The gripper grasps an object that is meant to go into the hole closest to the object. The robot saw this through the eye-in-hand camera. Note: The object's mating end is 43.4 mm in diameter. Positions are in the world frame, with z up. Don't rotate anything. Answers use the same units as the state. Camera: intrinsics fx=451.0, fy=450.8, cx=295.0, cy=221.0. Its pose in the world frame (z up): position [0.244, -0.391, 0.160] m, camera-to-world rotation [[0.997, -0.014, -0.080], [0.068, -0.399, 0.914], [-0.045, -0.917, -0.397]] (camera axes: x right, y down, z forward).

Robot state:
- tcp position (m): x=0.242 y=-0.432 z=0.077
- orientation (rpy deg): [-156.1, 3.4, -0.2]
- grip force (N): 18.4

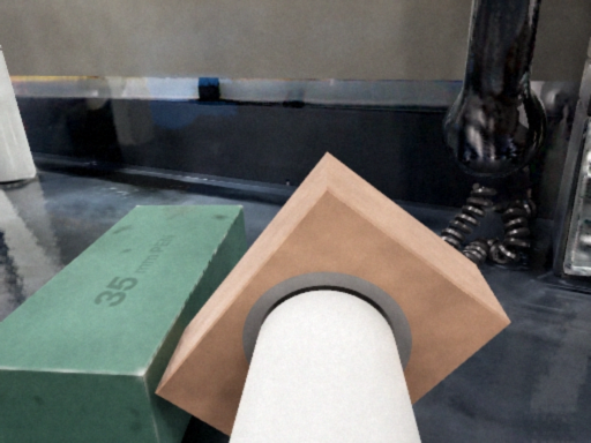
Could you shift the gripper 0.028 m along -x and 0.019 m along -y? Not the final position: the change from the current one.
x=-0.028 y=-0.019 z=0.000
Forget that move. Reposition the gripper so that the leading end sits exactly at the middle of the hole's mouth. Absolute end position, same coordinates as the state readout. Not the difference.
x=0.242 y=-0.430 z=0.078
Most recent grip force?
18.4 N
